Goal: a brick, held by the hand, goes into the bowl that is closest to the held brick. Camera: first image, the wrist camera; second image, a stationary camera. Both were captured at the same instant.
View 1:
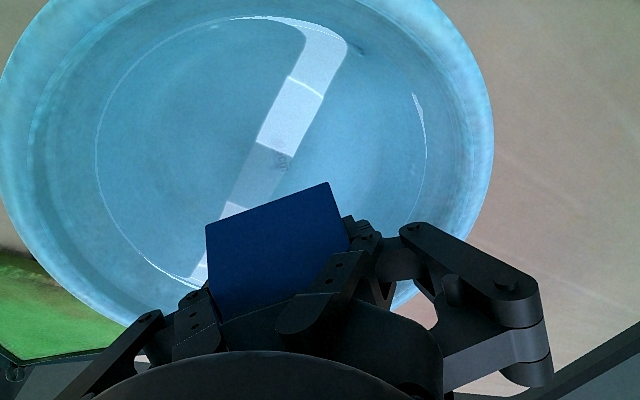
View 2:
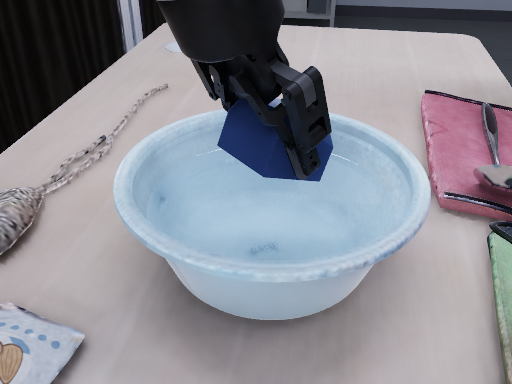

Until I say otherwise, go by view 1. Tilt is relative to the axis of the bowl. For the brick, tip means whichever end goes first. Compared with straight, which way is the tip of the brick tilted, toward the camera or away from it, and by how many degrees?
Toward the camera, 23°

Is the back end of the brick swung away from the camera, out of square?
Yes

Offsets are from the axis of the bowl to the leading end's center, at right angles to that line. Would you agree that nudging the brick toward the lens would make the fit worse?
Yes

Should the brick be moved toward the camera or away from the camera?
away from the camera
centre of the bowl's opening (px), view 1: (279, 215)
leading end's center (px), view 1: (284, 230)
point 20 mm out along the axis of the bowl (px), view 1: (281, 237)
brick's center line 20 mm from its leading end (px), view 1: (292, 262)
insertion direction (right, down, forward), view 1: [-0.17, -0.55, 0.82]
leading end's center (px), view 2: (268, 163)
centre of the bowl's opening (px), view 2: (270, 181)
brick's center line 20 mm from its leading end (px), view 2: (276, 141)
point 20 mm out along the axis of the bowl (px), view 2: (271, 160)
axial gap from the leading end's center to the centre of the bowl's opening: 16.3 mm
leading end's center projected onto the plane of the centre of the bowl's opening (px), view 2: (268, 180)
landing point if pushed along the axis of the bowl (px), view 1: (283, 213)

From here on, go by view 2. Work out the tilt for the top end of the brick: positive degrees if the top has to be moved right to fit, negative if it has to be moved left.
-18°

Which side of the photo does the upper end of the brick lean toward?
The right.
